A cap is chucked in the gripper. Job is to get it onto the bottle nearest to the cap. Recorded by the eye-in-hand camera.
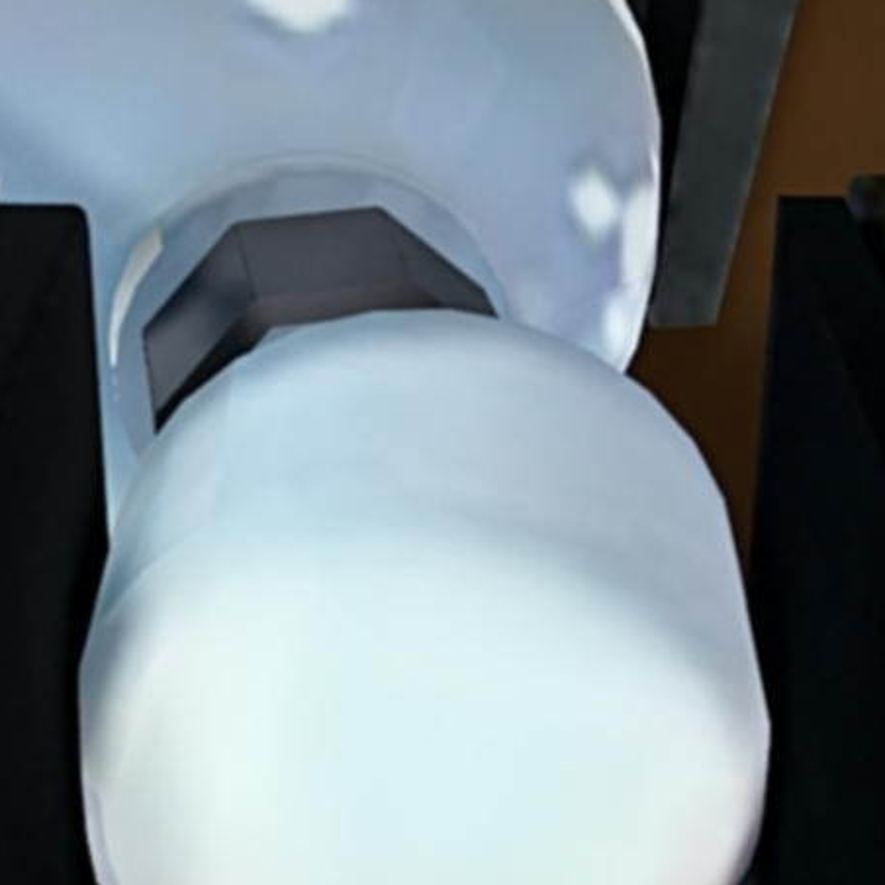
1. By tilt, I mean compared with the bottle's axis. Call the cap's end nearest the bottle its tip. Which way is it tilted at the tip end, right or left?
right

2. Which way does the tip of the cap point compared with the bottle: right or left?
Right

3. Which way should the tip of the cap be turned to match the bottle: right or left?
Left

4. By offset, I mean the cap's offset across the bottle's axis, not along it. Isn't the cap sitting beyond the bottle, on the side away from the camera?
No

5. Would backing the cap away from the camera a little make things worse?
No
